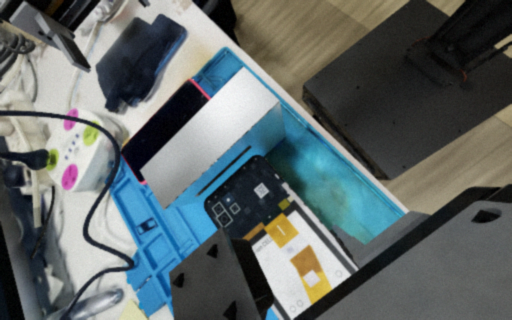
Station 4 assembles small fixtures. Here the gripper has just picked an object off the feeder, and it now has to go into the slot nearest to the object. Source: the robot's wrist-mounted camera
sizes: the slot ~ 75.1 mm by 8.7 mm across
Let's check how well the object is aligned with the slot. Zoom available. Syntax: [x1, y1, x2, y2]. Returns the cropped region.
[130, 60, 390, 320]
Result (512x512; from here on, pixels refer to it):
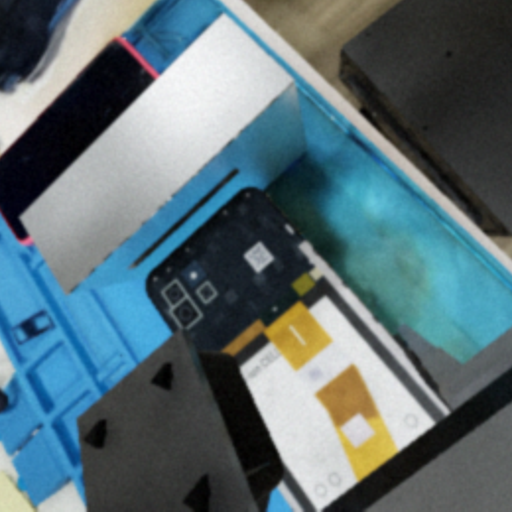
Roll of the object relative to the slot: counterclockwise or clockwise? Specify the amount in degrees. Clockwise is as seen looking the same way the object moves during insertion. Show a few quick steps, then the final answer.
Across its leading end, its midline runs from (147, 276) to (247, 185)
Matched to the slot, that would run from (148, 276) to (247, 185)
So it's rolled about 0°
=> 0°
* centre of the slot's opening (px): (183, 220)
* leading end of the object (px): (196, 232)
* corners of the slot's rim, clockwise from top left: (125, 269), (235, 167), (240, 170), (135, 268)
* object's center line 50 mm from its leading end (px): (264, 319)
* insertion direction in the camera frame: [-0.63, -0.73, 0.25]
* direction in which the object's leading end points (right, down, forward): [-0.63, -0.73, 0.25]
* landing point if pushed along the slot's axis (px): (183, 215)
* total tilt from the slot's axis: 0°
